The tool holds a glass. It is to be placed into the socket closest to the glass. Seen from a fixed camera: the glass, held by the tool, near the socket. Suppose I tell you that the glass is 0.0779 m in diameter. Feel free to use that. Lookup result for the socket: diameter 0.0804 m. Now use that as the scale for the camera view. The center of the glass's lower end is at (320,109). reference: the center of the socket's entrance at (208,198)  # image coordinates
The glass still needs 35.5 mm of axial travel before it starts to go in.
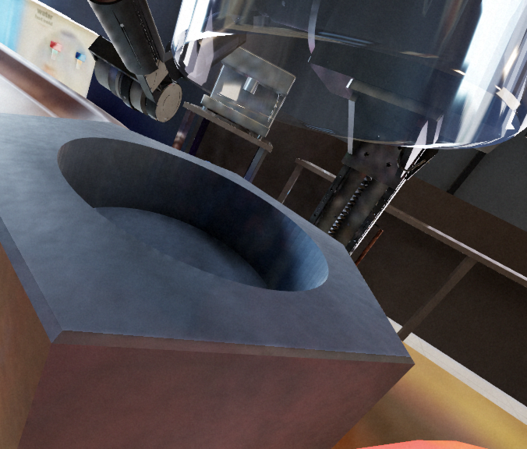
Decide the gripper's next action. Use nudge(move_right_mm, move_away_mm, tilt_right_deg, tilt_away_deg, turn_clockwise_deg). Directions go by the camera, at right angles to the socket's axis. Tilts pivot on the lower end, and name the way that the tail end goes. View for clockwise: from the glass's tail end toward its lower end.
nudge(-16.2, 1.5, 12, -6, 0)
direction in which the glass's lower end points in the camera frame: [-0.26, 0.94, 0.23]
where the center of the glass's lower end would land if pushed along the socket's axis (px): (255,225)
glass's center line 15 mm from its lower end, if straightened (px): (355,48)
